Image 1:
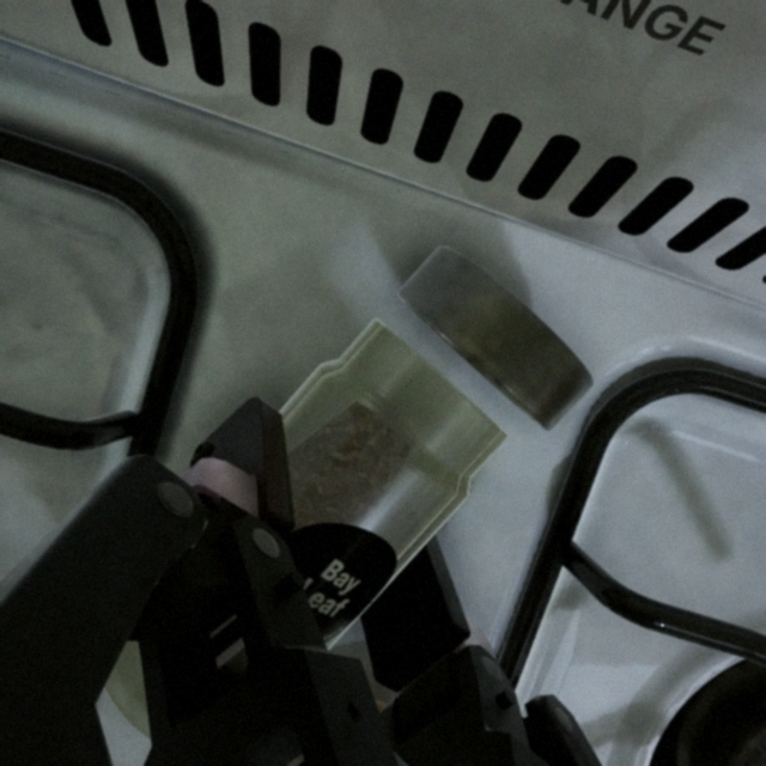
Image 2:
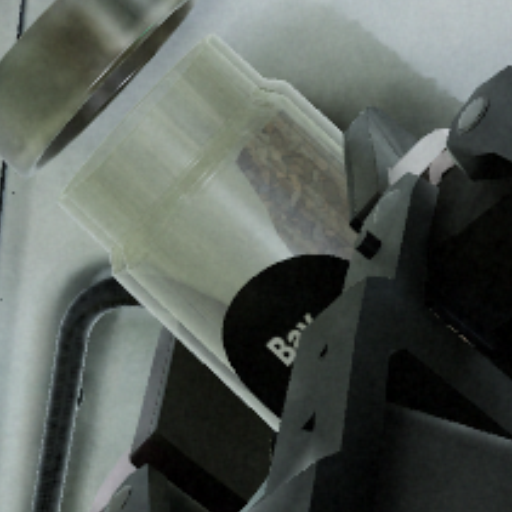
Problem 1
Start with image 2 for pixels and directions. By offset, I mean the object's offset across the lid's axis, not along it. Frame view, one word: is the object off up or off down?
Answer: down
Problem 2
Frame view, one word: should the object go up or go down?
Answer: up
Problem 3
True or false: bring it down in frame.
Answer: False
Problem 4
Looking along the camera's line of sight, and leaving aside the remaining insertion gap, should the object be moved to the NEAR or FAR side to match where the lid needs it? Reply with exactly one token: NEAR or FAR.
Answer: NEAR
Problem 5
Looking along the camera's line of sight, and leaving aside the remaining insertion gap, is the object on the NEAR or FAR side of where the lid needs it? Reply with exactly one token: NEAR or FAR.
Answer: FAR
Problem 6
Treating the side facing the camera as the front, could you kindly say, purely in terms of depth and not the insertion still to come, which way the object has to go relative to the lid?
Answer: Toward the front
